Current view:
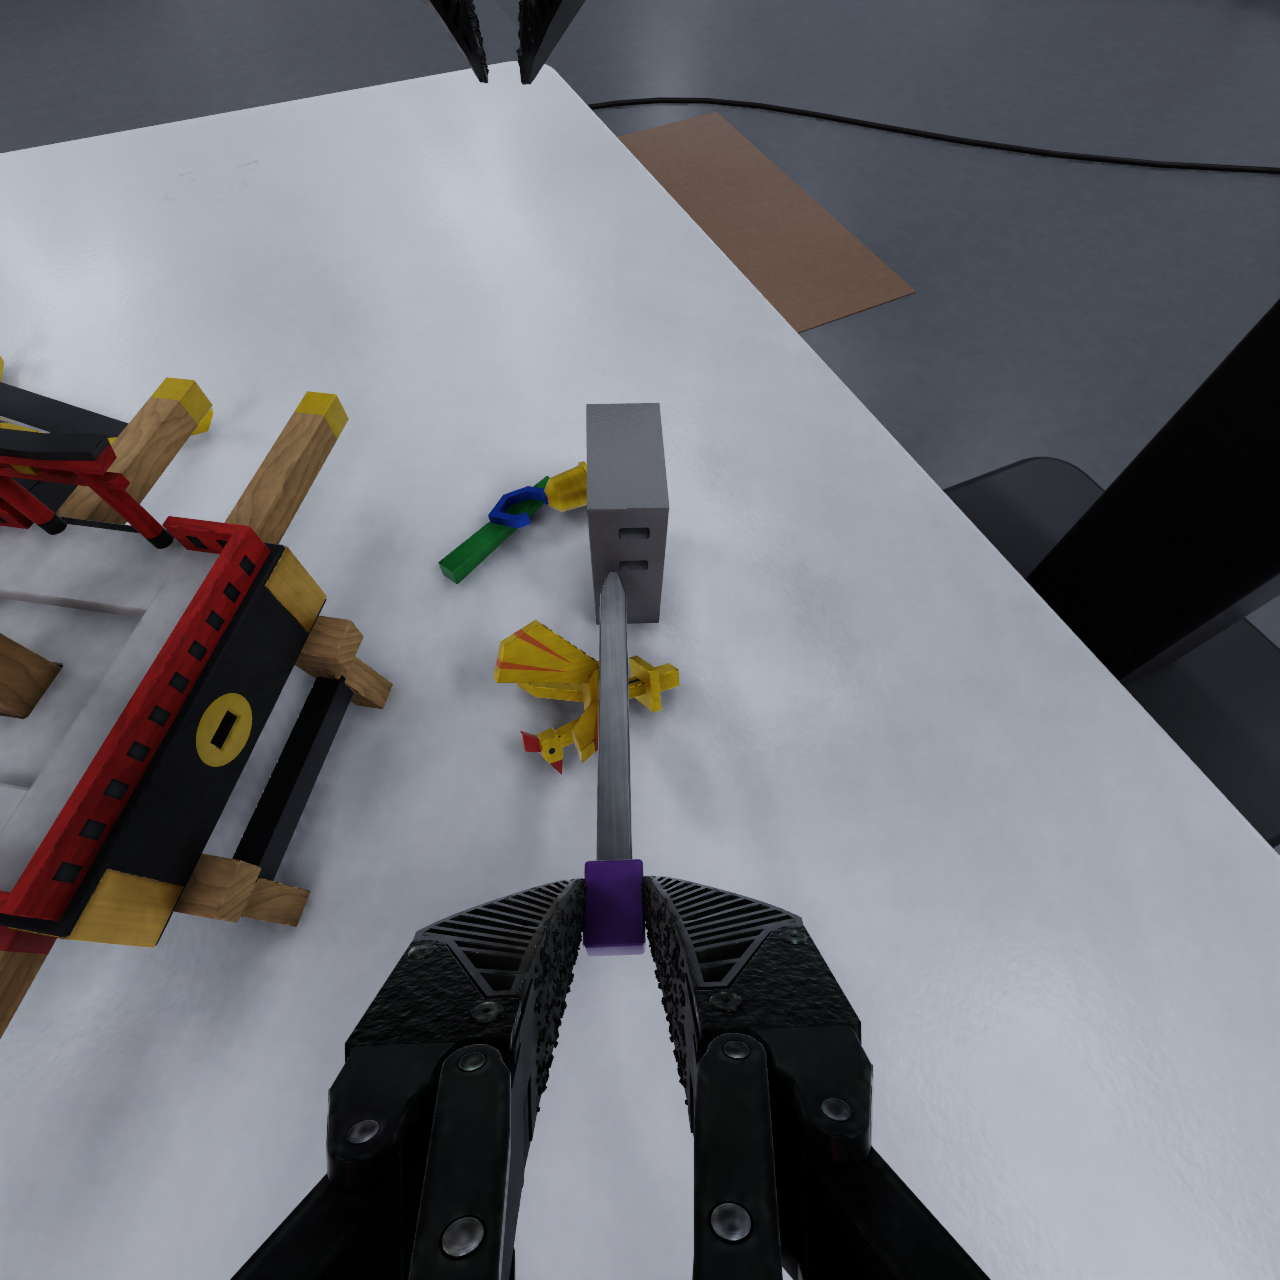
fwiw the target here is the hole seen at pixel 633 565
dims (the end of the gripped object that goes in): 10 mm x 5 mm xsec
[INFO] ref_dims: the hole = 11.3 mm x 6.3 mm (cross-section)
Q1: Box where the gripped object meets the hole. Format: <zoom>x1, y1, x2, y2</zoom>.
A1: <zoom>530, 500, 670, 640</zoom>
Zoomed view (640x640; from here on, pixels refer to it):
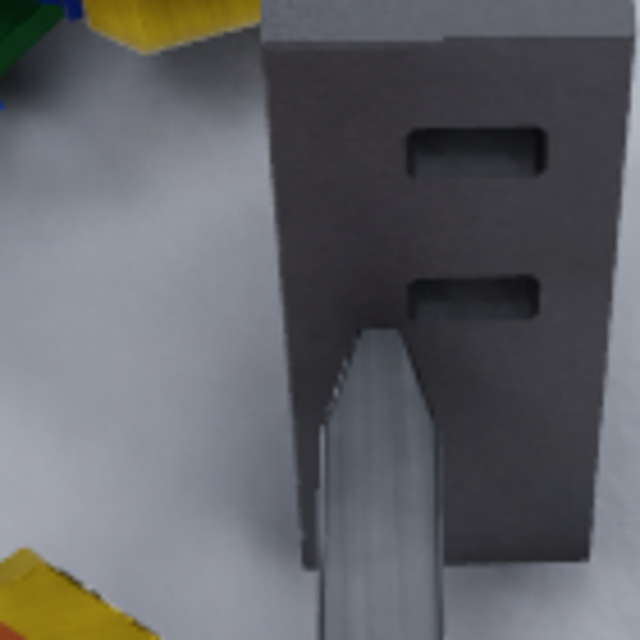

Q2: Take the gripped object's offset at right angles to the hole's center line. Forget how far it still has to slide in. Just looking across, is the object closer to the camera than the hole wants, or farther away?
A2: farther away

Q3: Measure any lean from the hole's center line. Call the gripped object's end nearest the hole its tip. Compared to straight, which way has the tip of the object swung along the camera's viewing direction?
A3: Away from the camera

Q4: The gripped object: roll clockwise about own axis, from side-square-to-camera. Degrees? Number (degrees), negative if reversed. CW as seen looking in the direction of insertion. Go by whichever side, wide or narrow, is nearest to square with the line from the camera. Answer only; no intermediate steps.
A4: -3
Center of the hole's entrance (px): [473, 299]
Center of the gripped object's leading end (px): [380, 344]
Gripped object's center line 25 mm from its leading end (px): [381, 564]
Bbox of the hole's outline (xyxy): [407, 275, 540, 323]
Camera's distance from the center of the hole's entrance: 24.4 cm
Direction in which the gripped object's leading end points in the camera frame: [-0.03, -0.78, 0.63]
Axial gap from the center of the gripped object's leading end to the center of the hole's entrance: 0.11 cm
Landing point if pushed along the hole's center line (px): [380, 333]
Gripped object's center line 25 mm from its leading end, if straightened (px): [389, 592]
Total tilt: 9 degrees
